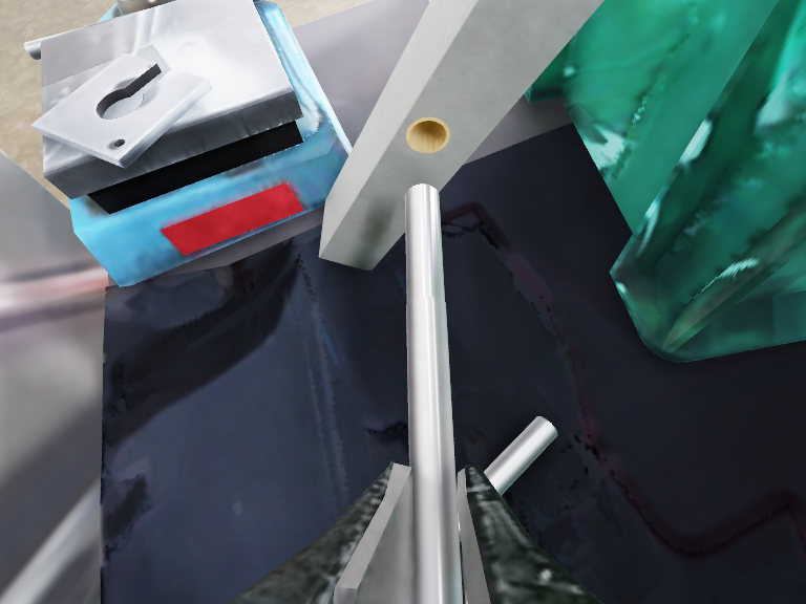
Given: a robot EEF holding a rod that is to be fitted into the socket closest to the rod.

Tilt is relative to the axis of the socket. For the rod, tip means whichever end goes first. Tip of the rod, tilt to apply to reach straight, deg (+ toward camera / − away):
-6°

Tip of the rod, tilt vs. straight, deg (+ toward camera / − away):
6°

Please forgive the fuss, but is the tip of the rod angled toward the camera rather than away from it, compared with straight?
Yes

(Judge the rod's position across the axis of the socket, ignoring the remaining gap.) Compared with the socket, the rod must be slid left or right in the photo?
Right

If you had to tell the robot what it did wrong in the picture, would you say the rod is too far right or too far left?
I'd say it's too far left.

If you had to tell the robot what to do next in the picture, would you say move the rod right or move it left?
I'd say move it right.

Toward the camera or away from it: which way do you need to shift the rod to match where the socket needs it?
Toward

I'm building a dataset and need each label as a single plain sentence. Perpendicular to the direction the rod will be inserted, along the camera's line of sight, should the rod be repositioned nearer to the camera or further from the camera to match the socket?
It should be repositioned nearer to the camera.

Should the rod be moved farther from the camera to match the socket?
No
